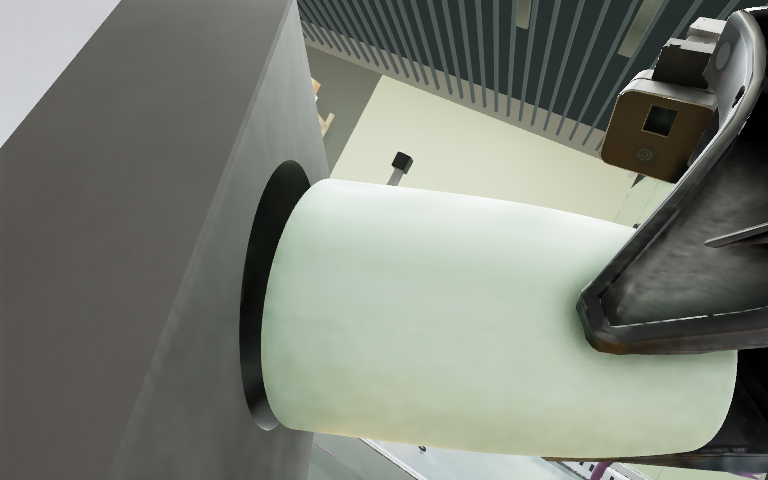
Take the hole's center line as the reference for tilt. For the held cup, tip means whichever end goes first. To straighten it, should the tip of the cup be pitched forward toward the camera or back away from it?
The tip should be pitched forward toward the camera.
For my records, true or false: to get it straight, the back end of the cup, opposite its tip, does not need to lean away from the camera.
False
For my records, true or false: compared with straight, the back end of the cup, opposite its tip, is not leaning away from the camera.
True
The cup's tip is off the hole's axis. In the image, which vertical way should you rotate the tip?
Down
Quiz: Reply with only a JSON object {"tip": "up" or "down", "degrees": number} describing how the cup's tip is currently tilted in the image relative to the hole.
{"tip": "up", "degrees": 4}
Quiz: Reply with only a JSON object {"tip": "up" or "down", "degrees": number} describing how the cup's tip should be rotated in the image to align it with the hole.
{"tip": "down", "degrees": 4}
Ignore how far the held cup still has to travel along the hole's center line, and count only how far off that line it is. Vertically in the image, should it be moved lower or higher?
Higher
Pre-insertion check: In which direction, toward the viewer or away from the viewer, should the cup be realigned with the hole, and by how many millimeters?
Toward the viewer, 5.2 mm
